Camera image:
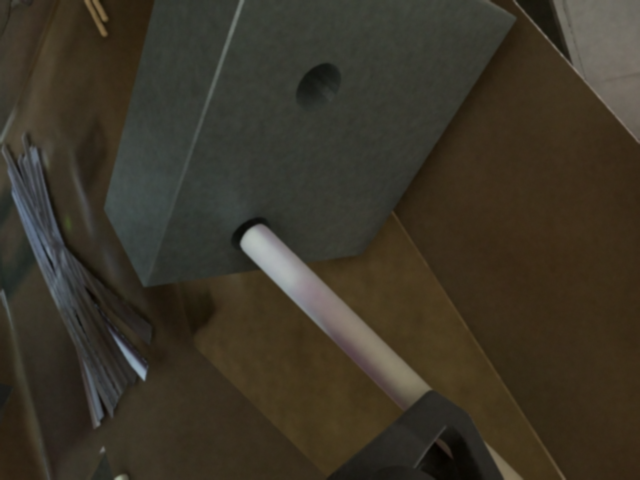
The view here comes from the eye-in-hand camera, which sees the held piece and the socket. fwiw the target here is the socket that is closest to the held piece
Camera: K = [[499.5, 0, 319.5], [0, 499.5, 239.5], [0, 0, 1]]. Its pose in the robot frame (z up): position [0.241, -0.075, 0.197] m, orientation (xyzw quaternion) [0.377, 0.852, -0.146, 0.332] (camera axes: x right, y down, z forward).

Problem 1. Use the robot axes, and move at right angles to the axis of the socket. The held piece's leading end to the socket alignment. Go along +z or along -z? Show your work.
Move right ≈ 0.0 mm, along [-0.78, 0.00, -0.63]
Move to the far side ≈ 1.9 mm, along [0.63, 0.00, -0.78]
z: 0.0 × -0.63 + 1.9 × -0.78 = -1.5 mm
Final answer: -z

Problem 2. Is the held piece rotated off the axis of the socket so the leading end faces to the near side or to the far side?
near side

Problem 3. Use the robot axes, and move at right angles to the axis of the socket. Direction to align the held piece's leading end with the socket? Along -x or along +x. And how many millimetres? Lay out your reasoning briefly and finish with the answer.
Move right ≈ 0.0 mm, along [-0.78, 0.00, -0.63]
Move to the far side ≈ 1.9 mm, along [0.63, 0.00, -0.78]
x: 0.0 × -0.78 + 1.9 × 0.63 = 1.2 mm
Final answer: +x, 1.2 mm

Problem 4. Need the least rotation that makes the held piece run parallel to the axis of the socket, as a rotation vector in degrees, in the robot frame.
[13, 0, -1]

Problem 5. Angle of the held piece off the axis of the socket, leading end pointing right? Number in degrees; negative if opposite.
-9

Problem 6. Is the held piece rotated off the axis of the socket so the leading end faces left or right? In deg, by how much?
left, 9°

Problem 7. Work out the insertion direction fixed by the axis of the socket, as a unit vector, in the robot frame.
[0.00, -1.00, 0.00]

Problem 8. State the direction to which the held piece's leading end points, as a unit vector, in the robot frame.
[0.02, -0.97, 0.23]

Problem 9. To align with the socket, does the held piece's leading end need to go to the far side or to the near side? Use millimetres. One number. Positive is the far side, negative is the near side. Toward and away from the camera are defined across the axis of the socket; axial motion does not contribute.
1.9

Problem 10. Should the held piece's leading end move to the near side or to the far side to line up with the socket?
far side
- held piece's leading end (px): [250, 234]
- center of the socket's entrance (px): [250, 234]
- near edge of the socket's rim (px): [243, 223]
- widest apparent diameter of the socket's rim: 44 px
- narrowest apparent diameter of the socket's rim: 25 px
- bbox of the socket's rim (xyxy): [230, 217, 270, 250]
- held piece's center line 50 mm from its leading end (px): [348, 331]
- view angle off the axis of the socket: 55°
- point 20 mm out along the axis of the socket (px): [278, 272]
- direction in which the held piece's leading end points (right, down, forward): [-0.69, -0.64, 0.33]
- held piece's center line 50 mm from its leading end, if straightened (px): [326, 341]
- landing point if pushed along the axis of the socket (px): [249, 231]
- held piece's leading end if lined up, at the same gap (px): [252, 236]
